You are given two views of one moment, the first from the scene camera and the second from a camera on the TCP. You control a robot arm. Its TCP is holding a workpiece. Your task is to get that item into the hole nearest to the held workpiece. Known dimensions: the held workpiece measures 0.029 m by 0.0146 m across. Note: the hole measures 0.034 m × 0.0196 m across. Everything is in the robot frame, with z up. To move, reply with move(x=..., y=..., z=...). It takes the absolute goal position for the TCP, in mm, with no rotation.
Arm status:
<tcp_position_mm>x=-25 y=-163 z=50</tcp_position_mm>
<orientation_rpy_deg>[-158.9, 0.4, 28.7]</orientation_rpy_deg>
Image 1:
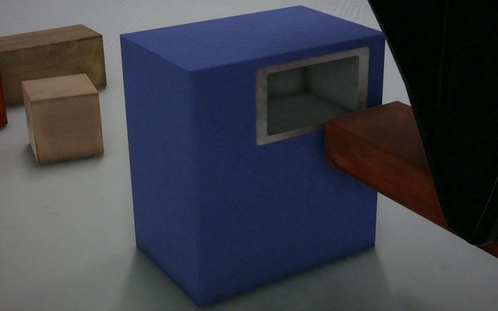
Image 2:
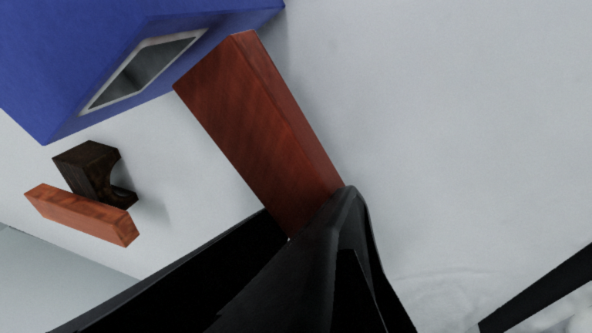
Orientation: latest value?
[-158.9, 0.4, 28.7]
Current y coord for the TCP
-163 mm
